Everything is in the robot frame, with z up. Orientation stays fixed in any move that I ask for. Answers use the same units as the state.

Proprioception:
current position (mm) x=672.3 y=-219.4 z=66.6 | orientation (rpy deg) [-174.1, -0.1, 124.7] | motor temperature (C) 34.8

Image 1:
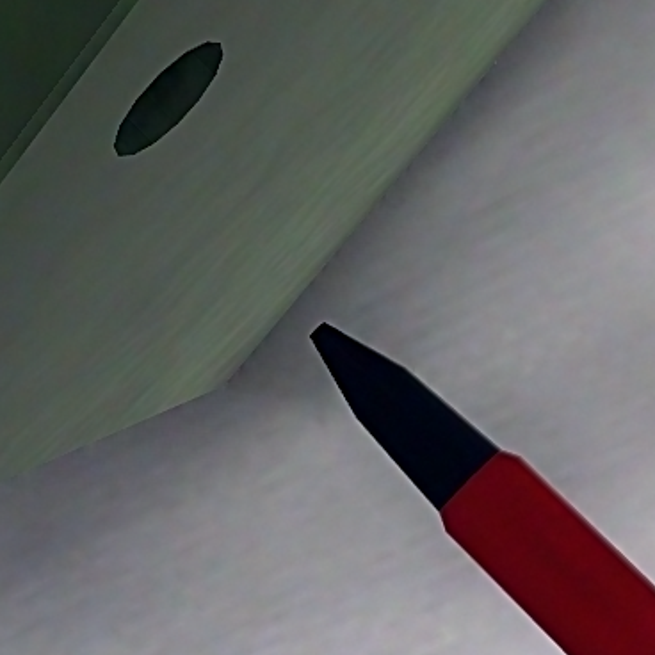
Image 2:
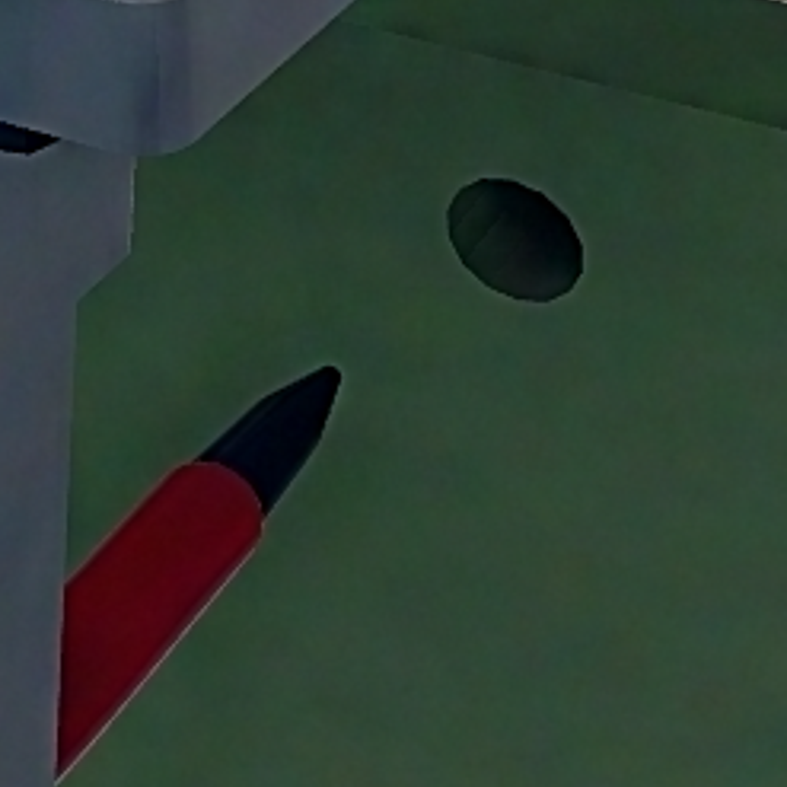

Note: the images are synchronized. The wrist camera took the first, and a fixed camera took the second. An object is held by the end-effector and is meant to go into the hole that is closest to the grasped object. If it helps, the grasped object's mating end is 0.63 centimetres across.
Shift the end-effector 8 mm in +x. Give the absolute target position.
x=680.3 y=-219.4 z=66.6
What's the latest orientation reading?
[-174.1, -0.1, 124.7]
